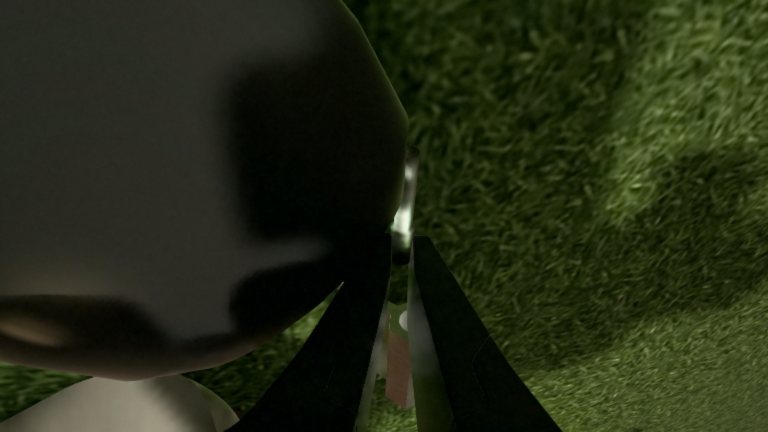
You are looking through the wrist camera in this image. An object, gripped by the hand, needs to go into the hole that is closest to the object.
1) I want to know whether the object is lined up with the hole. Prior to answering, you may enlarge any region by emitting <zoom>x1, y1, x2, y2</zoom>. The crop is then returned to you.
<zoom>250, 120, 540, 410</zoom>
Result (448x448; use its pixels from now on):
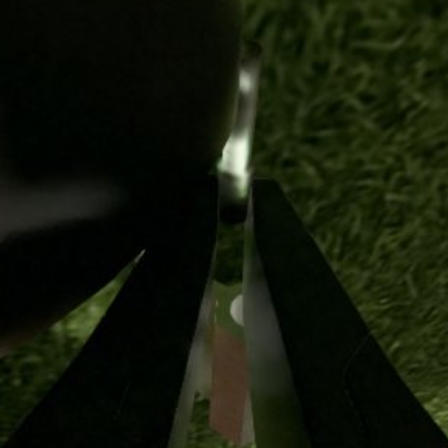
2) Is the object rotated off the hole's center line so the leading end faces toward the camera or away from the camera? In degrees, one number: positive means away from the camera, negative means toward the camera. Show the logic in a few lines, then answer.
Leading end at [232, 210]
30 mm back along its center line: [245, 55]
If it were straight, that would be at [243, 53]
The difference has a component of 2.0 px toward the camera
At about 4.15 px/mm, that's 2.0 / 4.15 = 0.5 mm
Its rear end leans asin(0.5 / 30) = 1° that way, so its leading end points away from the camera
Final answer: 1
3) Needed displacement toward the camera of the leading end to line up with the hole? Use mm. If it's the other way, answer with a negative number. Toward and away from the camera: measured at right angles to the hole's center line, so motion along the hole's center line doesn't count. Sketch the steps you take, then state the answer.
Leading end at [232, 210], hole at [253, 310]
Gap along the axis ≈ 29.3 mm
Pushed straight in, it lands at [224, 321]
Its miss has a component of 13.8 px toward the camera
Scale that way ≈ 4.38 px/mm
Offset = 13.8 / 4.38 = 3.2 mm
Final answer: -3.2
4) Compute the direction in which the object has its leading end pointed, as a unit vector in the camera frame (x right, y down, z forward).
[-0.04, 0.75, 0.67]
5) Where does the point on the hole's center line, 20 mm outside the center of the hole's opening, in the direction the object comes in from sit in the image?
[261, 238]
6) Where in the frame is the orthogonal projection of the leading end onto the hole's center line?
[265, 199]
